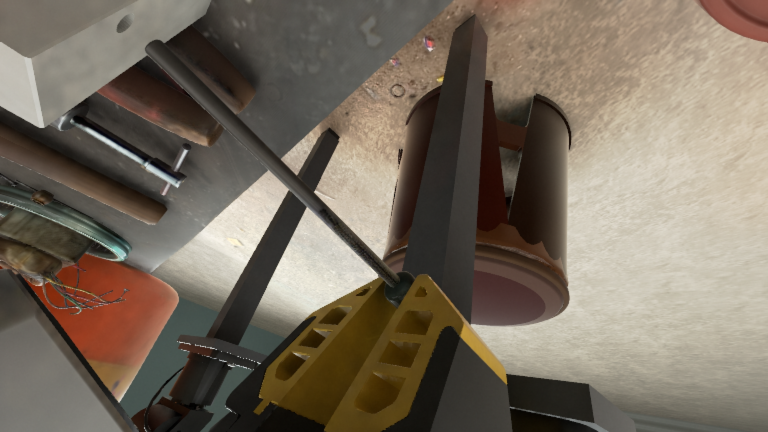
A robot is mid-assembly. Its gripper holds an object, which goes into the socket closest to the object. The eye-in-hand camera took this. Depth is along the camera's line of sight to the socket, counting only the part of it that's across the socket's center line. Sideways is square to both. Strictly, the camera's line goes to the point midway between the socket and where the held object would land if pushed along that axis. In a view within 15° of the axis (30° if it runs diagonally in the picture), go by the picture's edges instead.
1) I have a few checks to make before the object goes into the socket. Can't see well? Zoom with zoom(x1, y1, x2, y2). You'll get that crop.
zoom(40, 0, 270, 230)
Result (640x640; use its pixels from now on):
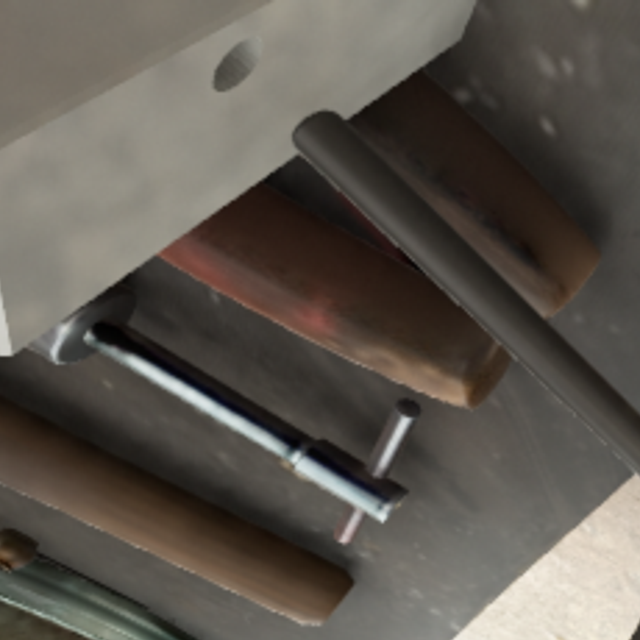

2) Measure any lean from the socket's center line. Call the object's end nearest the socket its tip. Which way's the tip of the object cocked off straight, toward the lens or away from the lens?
Away

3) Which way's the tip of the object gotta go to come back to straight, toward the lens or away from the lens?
Toward

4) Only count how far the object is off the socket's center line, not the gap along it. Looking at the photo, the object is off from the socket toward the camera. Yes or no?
Yes

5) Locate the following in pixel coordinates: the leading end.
(311, 124)

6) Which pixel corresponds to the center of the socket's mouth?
(238, 64)

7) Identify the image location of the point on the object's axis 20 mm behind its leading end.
(495, 309)

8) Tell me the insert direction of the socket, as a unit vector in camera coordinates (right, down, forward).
[-0.65, -0.55, -0.52]

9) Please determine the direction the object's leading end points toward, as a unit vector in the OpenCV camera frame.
[-0.59, -0.69, -0.42]

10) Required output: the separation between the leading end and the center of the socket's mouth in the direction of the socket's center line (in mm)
7.2

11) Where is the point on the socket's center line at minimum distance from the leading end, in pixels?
(323, 133)

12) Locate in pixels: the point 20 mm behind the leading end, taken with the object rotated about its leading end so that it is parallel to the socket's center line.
(518, 291)

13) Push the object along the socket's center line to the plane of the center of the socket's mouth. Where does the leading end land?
(221, 52)
